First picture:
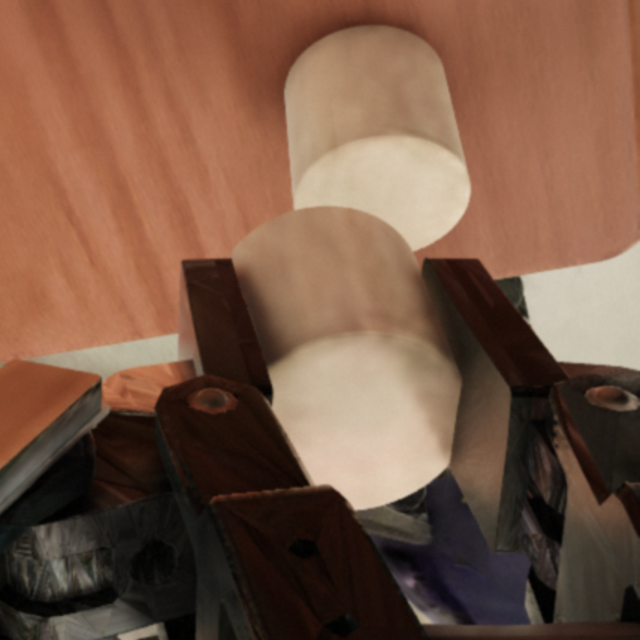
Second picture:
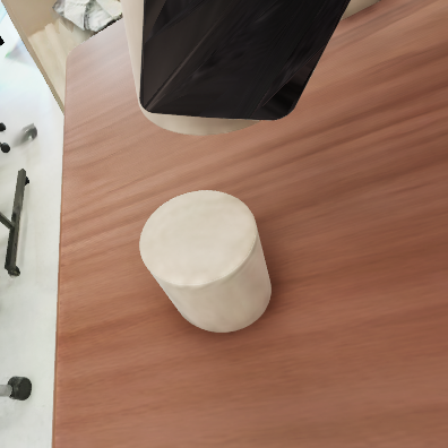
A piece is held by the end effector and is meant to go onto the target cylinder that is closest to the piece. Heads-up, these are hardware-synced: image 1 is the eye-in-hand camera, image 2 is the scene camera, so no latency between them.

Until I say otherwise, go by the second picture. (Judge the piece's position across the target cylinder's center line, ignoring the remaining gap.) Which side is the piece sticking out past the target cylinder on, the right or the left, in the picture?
right
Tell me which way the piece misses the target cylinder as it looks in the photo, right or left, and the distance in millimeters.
Right, 14 millimeters
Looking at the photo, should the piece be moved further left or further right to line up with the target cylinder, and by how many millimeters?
Further left, 14 mm
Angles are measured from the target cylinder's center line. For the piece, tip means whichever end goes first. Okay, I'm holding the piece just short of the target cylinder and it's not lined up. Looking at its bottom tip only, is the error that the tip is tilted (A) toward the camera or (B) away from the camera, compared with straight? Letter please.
B
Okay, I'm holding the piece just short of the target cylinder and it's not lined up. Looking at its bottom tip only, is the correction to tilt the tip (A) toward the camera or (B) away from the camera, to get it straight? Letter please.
A
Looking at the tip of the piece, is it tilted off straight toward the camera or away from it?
Away
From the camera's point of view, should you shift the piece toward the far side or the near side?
The near side
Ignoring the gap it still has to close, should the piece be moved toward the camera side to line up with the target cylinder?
Yes
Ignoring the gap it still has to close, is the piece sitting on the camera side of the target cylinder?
No
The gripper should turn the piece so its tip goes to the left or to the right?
So the tip goes to the right.
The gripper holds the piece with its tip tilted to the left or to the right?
The tip is tilted to the left.
